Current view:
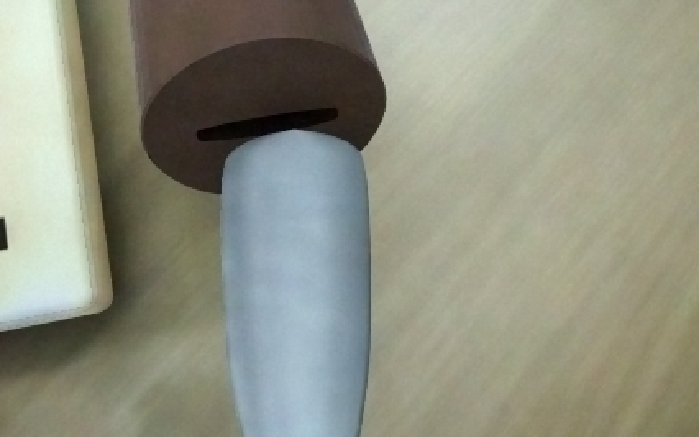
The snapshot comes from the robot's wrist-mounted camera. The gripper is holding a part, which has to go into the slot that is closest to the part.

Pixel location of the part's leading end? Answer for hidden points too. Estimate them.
(294, 132)

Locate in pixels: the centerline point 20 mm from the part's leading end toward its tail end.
(296, 236)

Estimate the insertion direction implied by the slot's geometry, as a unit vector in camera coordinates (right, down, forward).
[-0.26, -0.78, 0.57]

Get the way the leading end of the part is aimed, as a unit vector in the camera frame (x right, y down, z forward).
[-0.09, -0.79, 0.61]

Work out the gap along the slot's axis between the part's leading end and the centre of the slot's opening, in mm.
10.6

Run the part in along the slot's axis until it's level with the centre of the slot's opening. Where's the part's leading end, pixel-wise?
(283, 85)

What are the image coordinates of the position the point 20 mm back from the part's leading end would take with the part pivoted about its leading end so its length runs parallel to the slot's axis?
(320, 234)

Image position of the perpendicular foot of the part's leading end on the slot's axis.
(279, 171)

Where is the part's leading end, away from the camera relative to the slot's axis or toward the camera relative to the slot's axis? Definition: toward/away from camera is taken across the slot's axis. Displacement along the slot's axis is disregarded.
Toward

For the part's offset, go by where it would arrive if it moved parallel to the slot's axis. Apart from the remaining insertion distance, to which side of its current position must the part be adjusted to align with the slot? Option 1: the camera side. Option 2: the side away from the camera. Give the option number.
2

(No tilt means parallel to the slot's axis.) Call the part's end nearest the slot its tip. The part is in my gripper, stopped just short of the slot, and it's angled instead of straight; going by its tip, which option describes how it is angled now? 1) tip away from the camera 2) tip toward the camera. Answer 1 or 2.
1

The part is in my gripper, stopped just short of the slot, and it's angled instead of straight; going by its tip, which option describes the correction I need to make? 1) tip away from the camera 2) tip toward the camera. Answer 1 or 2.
2

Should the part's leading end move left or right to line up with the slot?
Left

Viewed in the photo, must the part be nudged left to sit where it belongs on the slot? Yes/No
Yes
